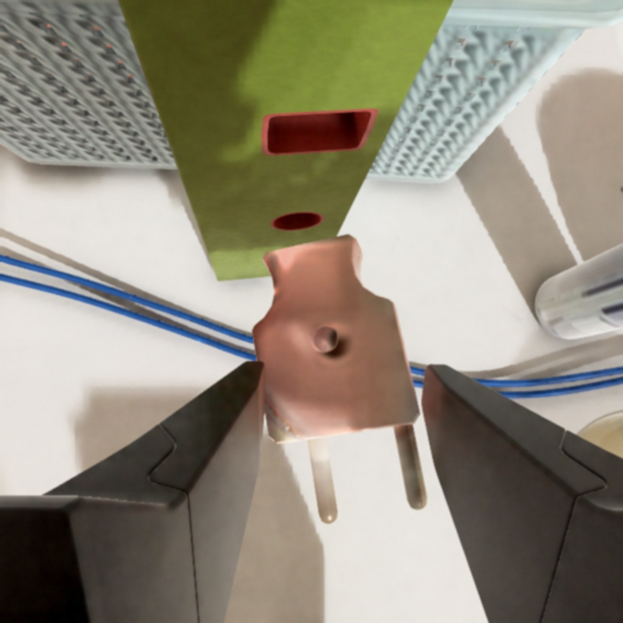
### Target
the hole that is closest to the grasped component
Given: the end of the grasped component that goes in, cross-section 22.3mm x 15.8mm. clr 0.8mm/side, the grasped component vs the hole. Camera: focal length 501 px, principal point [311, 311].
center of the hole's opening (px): [317, 133]
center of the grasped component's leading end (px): [313, 251]
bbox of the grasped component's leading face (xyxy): [258, 228, 363, 271]
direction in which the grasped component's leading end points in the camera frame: [-0.14, -0.95, 0.27]
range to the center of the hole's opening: 12.7 cm
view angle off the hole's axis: 62°
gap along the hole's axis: 27.7 mm
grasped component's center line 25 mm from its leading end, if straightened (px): [326, 356]
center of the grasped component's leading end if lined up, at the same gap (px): [331, 245]
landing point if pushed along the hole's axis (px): [299, 142]

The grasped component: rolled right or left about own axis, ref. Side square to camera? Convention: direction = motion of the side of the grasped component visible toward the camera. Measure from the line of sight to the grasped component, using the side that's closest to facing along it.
left

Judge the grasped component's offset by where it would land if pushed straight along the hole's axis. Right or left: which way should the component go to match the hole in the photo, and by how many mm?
Right, 4.5 mm

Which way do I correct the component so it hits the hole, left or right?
right

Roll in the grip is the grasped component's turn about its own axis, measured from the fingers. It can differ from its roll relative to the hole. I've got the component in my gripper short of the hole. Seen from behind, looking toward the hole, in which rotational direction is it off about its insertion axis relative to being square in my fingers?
Counter-clockwise

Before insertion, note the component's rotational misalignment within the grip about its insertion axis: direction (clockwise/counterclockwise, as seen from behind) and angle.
Counterclockwise, 14°

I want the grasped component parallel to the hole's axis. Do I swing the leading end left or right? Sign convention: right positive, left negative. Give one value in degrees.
1

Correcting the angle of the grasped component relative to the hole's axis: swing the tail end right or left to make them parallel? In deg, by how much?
1° left

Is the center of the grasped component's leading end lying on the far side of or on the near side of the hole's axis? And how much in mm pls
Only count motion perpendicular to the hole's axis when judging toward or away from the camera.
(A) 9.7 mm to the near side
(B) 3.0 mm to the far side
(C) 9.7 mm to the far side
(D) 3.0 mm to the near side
B

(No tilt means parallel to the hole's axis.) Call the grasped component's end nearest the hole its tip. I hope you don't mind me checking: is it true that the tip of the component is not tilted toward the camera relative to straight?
Yes

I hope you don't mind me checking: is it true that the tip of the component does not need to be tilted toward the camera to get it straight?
No

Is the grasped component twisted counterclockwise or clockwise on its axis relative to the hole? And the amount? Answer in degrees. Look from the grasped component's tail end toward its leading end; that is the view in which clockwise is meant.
18° counterclockwise

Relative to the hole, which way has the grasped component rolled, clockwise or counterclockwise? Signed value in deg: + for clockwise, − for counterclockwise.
-18
